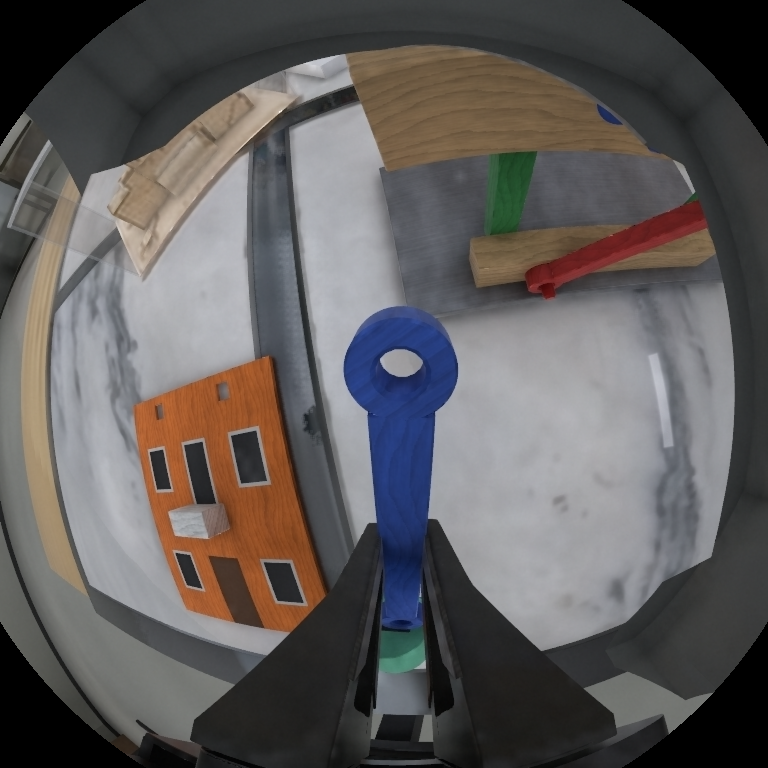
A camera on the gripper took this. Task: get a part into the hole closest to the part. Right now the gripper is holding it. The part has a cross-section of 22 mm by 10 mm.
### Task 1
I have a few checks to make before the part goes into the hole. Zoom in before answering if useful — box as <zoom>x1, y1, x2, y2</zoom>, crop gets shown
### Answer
<zoom>340, 510, 470, 640</zoom>
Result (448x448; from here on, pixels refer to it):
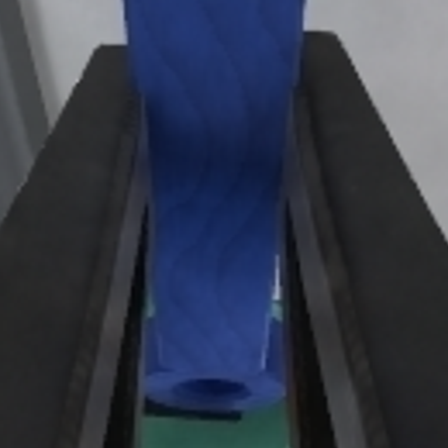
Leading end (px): [213, 383]
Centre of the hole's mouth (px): [163, 383]
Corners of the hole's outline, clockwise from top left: [99, 348], [240, 358], [232, 418], [86, 405]
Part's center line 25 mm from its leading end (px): [213, 327]
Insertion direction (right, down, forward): [0.16, 0.91, 0.39]
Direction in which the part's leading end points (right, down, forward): [0.04, 0.89, 0.46]
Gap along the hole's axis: 3.0 mm
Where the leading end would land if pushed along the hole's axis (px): [215, 390]

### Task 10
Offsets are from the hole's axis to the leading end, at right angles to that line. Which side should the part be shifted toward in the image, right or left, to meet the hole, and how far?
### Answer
Left, 7.0 mm

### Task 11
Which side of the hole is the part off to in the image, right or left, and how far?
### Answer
Right, 7.0 mm

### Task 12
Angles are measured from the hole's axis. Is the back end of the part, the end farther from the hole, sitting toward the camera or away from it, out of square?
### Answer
Toward the camera

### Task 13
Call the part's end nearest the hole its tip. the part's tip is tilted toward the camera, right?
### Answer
no

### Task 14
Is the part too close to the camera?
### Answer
Yes.

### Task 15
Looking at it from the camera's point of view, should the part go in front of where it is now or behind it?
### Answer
behind

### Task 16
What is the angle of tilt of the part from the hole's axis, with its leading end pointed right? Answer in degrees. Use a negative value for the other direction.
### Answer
-5

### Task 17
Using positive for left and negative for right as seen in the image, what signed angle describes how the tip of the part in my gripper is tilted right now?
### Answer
5°

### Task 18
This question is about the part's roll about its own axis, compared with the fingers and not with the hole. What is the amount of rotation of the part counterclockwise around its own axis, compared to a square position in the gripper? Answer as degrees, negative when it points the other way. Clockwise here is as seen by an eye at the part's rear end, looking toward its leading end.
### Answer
-3

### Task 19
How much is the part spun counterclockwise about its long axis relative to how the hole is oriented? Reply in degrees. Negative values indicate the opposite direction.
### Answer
+5
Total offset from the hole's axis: 8.2 mm
